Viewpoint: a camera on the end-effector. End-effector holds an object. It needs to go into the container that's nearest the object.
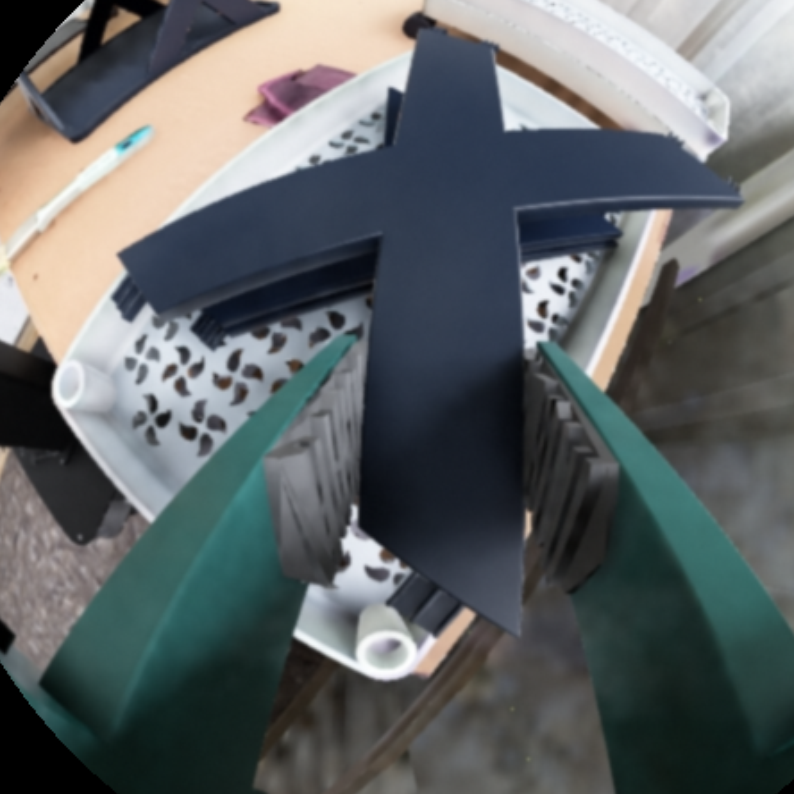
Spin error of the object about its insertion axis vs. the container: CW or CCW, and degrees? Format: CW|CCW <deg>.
CW 5
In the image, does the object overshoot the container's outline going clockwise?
Yes.
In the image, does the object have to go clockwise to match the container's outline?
No.
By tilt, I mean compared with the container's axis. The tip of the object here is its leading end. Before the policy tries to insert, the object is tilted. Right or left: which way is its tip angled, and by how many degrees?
Right, 11 degrees
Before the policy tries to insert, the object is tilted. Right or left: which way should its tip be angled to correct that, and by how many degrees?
Left, 11 degrees
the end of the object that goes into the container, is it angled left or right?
right
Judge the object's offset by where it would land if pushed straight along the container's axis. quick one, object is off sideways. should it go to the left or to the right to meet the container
to the left
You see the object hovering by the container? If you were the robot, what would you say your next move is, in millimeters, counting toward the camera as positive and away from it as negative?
-16 mm
